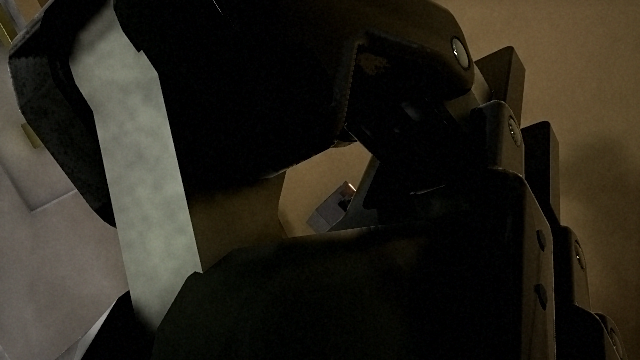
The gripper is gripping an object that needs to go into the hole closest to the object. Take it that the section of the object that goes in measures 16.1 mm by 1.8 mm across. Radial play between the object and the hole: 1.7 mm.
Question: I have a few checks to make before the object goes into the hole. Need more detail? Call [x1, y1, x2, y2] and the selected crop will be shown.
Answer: [300, 160, 400, 260]
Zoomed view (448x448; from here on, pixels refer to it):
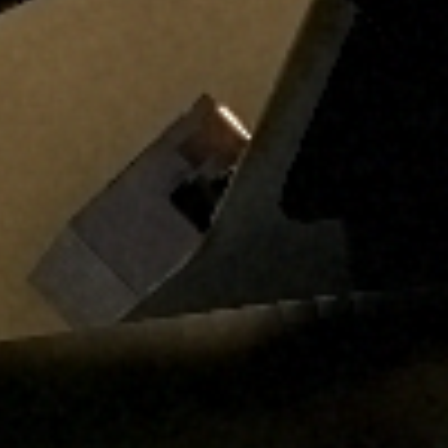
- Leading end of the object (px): x=221, y=192
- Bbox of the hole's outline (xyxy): [170, 176, 305, 306]
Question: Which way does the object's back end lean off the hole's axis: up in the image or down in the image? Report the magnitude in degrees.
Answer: Can't tell exactly from this view: probably between 14° up and 21° down. I'd look again from closer, or from another side.
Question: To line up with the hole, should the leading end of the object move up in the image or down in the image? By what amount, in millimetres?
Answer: Down, 5.5 mm
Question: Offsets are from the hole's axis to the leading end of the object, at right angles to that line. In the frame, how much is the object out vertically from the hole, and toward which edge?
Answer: 5.5 mm, toward the top edge
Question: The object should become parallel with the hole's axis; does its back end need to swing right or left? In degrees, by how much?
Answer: Unclear from this view: probably between 7° left and 27° right. I'd look again from closer, or from another side.
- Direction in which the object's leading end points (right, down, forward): [-0.12, 0.18, 0.98]
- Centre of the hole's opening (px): x=238, y=240
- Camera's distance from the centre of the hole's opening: 27.8 cm
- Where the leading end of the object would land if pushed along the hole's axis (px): x=219, y=195
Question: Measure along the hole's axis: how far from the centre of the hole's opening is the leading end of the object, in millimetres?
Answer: Can't tell exactly from nearly end-on: probably 0 to 19 mm. A look from the side would help.
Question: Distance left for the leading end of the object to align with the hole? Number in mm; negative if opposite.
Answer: -2.3
